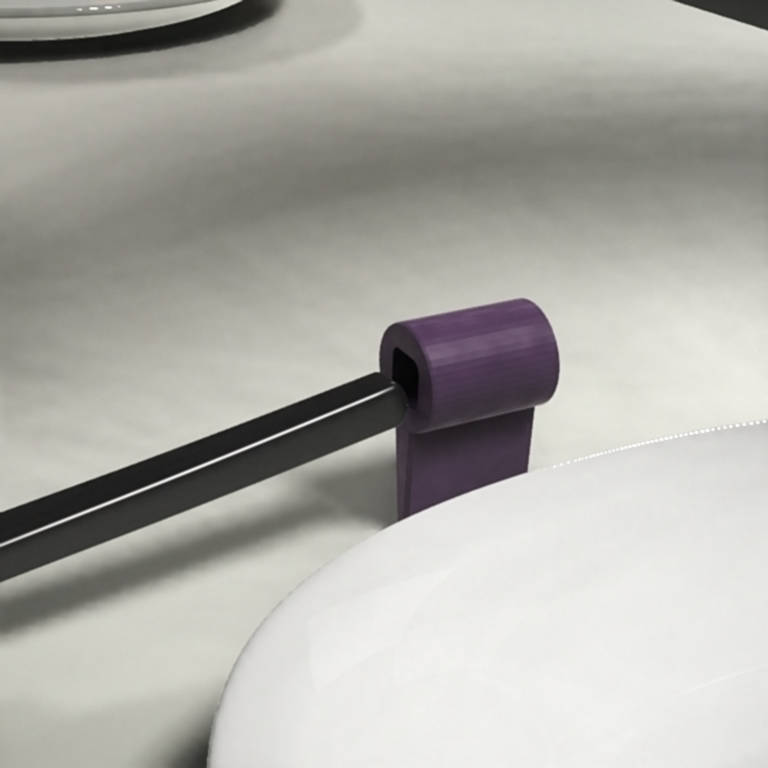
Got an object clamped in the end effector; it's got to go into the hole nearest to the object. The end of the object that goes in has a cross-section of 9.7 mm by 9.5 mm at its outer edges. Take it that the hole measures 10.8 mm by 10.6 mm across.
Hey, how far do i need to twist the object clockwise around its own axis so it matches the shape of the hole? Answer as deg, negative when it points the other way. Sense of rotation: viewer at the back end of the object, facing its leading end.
2

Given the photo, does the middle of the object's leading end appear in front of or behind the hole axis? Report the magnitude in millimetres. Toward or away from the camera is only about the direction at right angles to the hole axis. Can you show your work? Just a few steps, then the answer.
Leading end at [398, 394], hole at [405, 378]
Gap along the axis ≈ 2.2 mm
Pushed straight in, it lands at [408, 392]
Its miss has a component of 0.2 px toward the viewer
Scale that way ≈ 2.25 px/mm
Offset = 0.2 / 2.25 = 0.1 mm
So: In front, 0.1 mm

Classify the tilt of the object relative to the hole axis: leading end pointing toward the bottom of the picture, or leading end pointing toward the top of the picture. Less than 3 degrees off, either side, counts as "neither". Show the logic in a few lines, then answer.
Leading end at [398, 394]
50 mm back along its center line: [166, 484]
If it were straight, that would be at [156, 447]
The difference has a component of 38.9 px toward the bottom of the picture
At about 5.5 px/mm, that's 38.9 / 5.5 = 7.1 mm
Its back end leans asin(7.1 / 50) = 8° that way, so its leading end points toward the top of the picture
So: Up

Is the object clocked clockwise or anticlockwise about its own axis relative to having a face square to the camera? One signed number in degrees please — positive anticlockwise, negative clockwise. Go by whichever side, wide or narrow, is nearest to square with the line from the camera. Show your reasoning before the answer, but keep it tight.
Across its leading end, its midline runs from [396, 375] to [400, 412]
Square to the camera, that would run from [390, 374] to [406, 414]
So it's rolled about 32° clockwise
So: -32
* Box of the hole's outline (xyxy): [391, 343, 419, 413]
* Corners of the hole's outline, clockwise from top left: [393, 343], [419, 364], [417, 413], [391, 392]
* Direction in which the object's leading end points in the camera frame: [0.85, -0.33, 0.41]
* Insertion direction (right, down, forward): [0.88, -0.19, 0.43]
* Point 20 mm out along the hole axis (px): [313, 398]
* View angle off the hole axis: 64 degrees
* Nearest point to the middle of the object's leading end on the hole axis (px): [395, 380]
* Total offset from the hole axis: 2.8 mm
